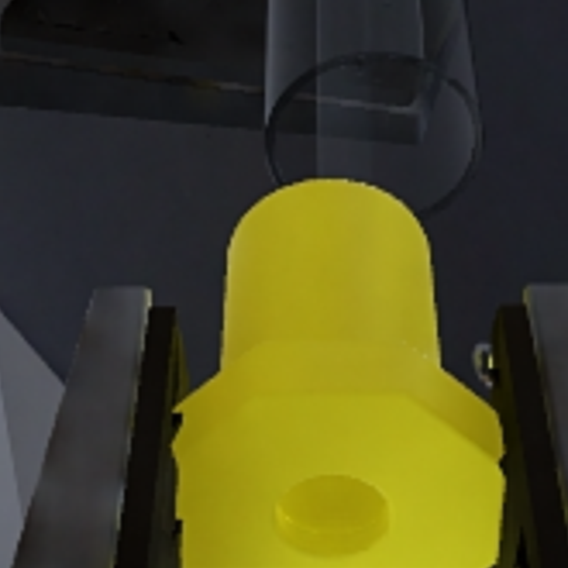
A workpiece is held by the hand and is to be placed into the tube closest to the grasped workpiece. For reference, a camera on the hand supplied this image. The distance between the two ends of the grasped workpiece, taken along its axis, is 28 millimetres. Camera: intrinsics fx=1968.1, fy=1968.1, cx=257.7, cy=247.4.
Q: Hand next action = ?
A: Move the workpiece 4.1 mm to the right. Then slide it straight in.
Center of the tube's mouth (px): [374, 146]
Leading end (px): [328, 257]
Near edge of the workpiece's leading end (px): [324, 176]
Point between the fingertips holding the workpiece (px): [337, 435]
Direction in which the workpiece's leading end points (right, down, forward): [0.02, -0.62, 0.78]
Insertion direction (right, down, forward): [0.01, -0.63, 0.78]
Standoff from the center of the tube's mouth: 14.7 mm
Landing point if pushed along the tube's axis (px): [326, 147]
